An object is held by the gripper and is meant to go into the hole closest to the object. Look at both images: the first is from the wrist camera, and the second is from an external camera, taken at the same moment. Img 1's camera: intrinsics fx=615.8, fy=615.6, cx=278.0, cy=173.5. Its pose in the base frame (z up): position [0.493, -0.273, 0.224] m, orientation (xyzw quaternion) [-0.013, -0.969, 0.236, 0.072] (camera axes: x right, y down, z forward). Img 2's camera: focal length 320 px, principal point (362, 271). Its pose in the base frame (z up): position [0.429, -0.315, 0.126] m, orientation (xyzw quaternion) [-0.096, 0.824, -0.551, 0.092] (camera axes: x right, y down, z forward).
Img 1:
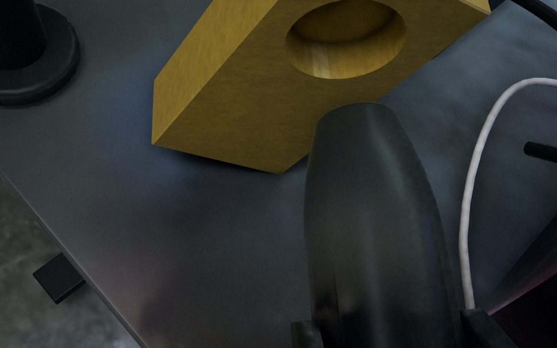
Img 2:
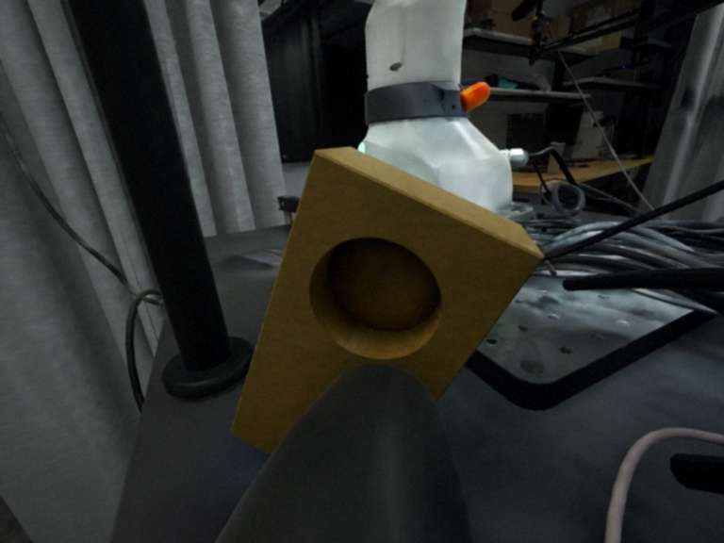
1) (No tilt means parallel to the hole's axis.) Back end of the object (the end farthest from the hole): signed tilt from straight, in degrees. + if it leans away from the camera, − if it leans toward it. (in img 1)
4°
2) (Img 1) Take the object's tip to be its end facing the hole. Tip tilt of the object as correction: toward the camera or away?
As correction, the tip should be tilted 4° away from the camera.
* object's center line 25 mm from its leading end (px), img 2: (358, 517)
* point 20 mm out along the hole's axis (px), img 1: (353, 99)
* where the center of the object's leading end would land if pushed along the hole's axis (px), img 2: (394, 361)
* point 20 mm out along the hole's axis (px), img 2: (349, 347)
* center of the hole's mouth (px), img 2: (372, 302)
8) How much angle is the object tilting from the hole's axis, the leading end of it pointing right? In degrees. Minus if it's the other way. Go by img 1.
0
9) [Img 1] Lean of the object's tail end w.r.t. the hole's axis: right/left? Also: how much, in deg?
0°
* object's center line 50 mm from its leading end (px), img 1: (379, 280)
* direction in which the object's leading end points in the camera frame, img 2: [0.23, -0.43, 0.87]
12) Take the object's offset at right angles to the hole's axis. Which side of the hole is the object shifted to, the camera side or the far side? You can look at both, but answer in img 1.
The far side, 18.8 mm.
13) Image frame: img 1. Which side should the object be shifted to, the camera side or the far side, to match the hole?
The camera side, 18.8 mm.
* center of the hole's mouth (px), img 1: (345, 42)
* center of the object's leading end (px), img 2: (383, 401)
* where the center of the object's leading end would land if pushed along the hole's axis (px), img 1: (350, 79)
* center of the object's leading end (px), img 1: (355, 119)
